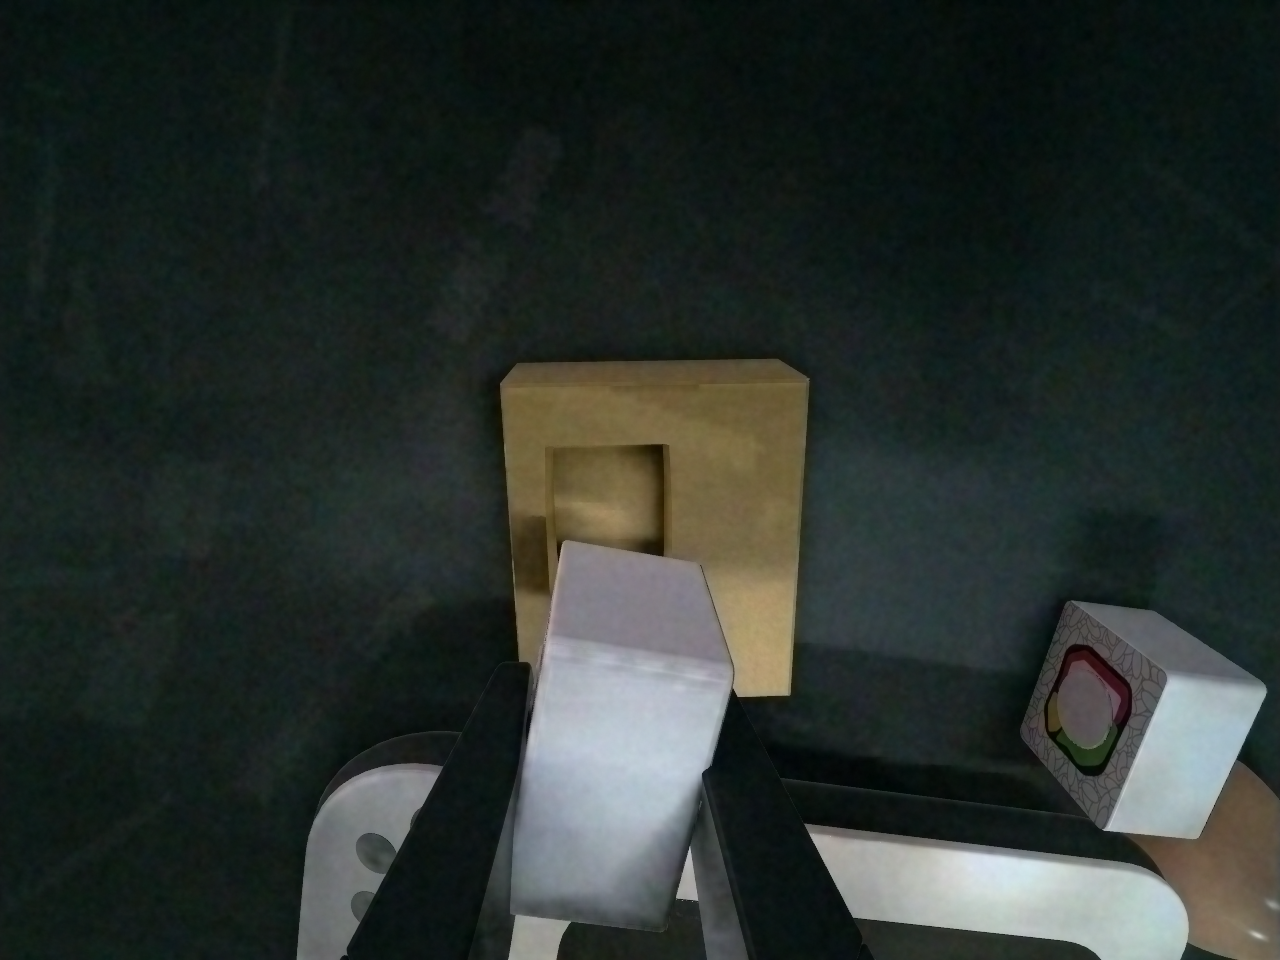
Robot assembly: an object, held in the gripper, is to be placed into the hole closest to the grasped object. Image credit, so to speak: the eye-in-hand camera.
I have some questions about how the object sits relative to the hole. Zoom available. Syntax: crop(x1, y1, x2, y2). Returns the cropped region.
crop(270, 310, 810, 850)
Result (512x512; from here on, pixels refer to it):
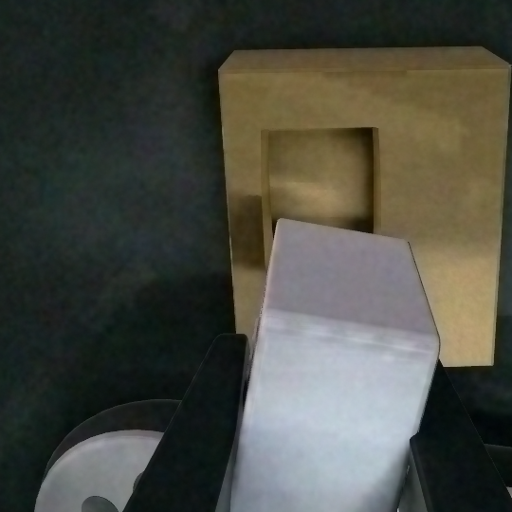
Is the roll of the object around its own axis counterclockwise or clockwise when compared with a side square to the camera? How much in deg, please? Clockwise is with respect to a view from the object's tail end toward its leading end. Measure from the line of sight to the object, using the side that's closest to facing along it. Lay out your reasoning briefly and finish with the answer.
Across its leading end, its midline runs from [258, 319] to [382, 339]
Square to the camera, that would run from [257, 330] to [384, 328]
So it's rolled about 11° clockwise
Final answer: 11° clockwise
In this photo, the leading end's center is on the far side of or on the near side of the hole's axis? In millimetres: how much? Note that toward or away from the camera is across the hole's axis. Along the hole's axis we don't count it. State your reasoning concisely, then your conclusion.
Leading end at [321, 329], hole at [322, 225]
Gap along the axis ≈ 21.2 mm
Pushed straight in, it lands at [321, 269]
Its miss has a component of 44.4 px to the far side
Scale that way ≈ 4.91 px/mm
Offset = 44.4 / 4.91 = 9.0 mm
Final answer: 9.0 mm to the far side
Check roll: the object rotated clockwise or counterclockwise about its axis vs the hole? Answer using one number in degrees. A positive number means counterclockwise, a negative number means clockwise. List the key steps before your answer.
Across its leading end, its midline runs from [258, 319] to [382, 339]
Matched to the hole, that would run from [257, 331] to [384, 327]
So it's rolled about 12° clockwise
Final answer: -12
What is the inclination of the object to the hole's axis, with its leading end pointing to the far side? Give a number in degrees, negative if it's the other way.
1
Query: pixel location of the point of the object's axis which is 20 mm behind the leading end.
[321, 408]
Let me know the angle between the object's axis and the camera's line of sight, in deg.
30
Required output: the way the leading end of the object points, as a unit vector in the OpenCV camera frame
[-0.05, -0.28, 0.96]
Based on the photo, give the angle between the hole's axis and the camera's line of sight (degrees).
23
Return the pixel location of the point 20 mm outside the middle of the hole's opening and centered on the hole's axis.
[322, 274]
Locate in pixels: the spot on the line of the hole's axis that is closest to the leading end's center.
[322, 278]
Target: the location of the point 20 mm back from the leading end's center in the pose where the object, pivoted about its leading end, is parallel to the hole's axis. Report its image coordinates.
[321, 411]
